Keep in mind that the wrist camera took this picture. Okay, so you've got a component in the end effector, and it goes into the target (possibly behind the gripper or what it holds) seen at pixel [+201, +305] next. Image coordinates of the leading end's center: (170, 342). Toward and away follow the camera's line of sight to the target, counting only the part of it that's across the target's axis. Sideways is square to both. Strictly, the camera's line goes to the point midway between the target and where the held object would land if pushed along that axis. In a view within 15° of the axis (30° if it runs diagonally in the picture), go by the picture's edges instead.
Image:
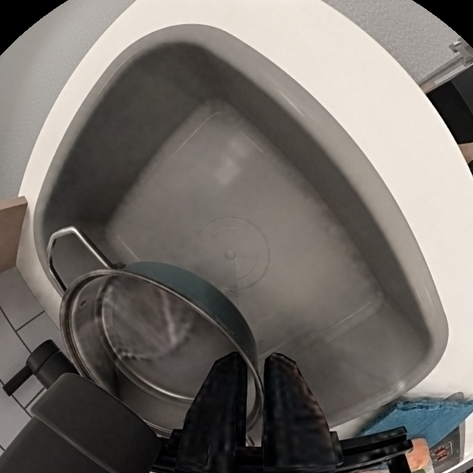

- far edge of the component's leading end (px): (146, 378)
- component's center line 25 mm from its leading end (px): (147, 377)
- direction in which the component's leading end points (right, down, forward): [0.18, -0.38, 0.91]
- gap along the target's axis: 5 mm
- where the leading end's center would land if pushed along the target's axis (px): (174, 337)
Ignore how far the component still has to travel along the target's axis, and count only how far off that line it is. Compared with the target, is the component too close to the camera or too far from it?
Too far
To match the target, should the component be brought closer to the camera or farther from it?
Closer
